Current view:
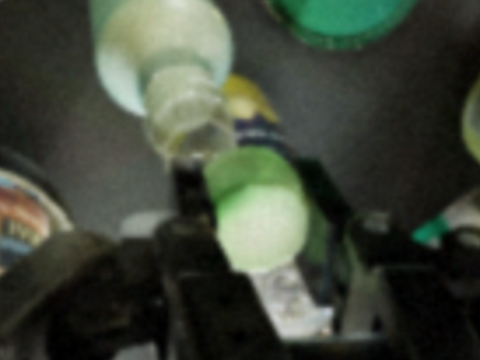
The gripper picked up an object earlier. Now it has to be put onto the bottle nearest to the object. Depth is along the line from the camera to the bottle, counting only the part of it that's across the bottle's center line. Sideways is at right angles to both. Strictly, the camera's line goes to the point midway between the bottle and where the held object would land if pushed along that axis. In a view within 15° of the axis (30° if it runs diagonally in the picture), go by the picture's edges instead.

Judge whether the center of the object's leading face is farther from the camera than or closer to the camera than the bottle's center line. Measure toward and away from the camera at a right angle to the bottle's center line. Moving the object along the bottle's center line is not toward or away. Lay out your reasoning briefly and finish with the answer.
Leading end at [245, 192], bottle at [200, 152]
Gap along the axis ≈ 15.3 mm
Pushed straight on, it lands at [232, 160]
Its miss has a component of 19.3 px farther from the camera
Scale that way ≈ 3.18 px/mm
Offset = 19.3 / 3.18 = 6.1 mm
Final answer: Farther
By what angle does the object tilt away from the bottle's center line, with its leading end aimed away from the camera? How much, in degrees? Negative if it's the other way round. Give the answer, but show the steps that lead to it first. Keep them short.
Leading end at [245, 192]
10 mm back along its center line: [252, 211]
If it were straight, that would be at [255, 215]
The difference has a component of 4.1 px closer to the camera
At about 3.32 px/mm, that's 4.1 / 3.32 = 1.2 mm
Its rear end leans asin(1.2 / 10) = 7° that way, so its leading end points farther from the camera
Final answer: +7
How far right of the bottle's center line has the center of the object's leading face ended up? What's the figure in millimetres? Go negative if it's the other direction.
+7.0
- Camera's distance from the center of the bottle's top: 17.8 cm
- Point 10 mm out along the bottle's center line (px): [207, 172]
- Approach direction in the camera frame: [-0.08, -0.50, 0.86]
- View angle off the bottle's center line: 32°
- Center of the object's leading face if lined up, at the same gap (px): [211, 183]
